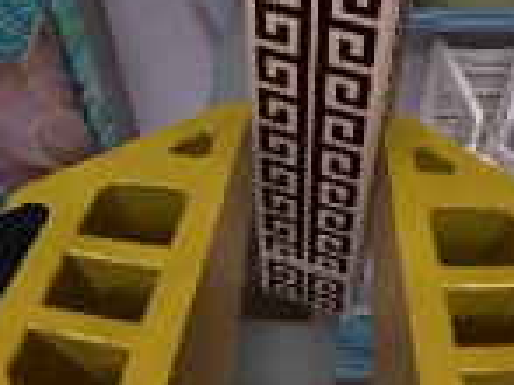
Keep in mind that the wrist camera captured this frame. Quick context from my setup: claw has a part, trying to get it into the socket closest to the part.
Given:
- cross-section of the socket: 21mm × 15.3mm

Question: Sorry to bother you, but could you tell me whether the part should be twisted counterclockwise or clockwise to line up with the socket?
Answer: Counterclockwise
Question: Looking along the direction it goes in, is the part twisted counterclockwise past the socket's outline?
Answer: No.
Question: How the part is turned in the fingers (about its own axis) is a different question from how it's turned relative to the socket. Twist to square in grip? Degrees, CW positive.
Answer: -16.0°
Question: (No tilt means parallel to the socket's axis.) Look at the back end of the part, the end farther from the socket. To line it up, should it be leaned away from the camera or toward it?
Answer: Toward it
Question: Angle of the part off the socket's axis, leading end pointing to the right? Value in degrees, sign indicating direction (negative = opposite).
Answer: -0.4
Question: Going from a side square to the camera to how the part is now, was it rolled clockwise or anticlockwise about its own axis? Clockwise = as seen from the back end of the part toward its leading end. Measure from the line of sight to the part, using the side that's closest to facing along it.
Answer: clockwise
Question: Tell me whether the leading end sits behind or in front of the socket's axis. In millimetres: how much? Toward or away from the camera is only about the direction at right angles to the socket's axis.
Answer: 0.0 mm
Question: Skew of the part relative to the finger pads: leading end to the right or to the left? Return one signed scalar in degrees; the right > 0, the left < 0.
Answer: 0.1
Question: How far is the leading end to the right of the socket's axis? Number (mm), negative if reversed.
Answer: 10.5
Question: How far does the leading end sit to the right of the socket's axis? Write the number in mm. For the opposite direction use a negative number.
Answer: 10.5
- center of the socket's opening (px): [261, 284]
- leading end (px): [314, 280]
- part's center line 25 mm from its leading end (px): [317, 213]
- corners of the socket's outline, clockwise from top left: [216, 245], [316, 255], [311, 323], [205, 312]
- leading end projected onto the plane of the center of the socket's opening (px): [313, 283]
